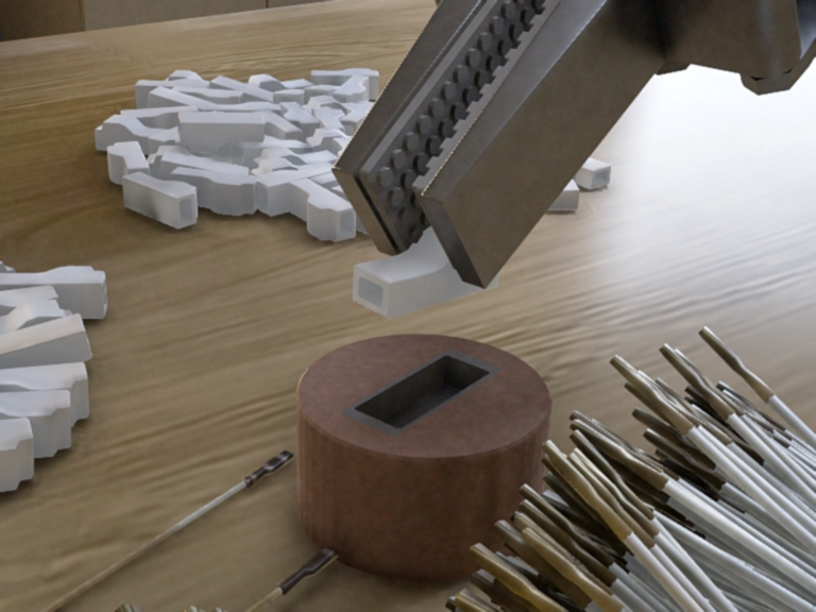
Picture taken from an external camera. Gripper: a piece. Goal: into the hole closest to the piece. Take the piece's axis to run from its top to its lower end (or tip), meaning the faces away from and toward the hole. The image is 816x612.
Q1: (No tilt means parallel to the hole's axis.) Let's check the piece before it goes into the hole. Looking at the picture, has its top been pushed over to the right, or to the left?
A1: Right
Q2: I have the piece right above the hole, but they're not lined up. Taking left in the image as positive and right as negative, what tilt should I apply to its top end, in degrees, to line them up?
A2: 2°
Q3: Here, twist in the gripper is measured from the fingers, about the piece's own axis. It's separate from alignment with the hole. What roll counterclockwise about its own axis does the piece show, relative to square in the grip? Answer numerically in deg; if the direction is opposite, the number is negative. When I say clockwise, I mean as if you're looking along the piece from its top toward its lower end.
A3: -8
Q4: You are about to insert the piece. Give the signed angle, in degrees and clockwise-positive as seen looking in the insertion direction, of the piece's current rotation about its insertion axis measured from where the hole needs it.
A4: +9°
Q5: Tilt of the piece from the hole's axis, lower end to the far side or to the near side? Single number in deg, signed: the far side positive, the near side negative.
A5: -3
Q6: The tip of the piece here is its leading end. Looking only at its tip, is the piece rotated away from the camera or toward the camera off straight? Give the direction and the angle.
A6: Toward the camera, 3°
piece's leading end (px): (426, 293)
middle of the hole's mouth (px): (424, 389)
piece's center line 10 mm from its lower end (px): (431, 240)
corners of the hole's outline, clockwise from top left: (352, 408), (446, 354), (491, 372), (399, 429)
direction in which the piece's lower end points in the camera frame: [-0.07, 0.92, 0.38]
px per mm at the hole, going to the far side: 2.7
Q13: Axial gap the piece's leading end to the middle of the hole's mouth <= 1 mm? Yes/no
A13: no
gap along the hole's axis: 19 mm
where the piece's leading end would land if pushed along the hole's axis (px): (423, 391)
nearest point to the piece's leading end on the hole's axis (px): (428, 293)
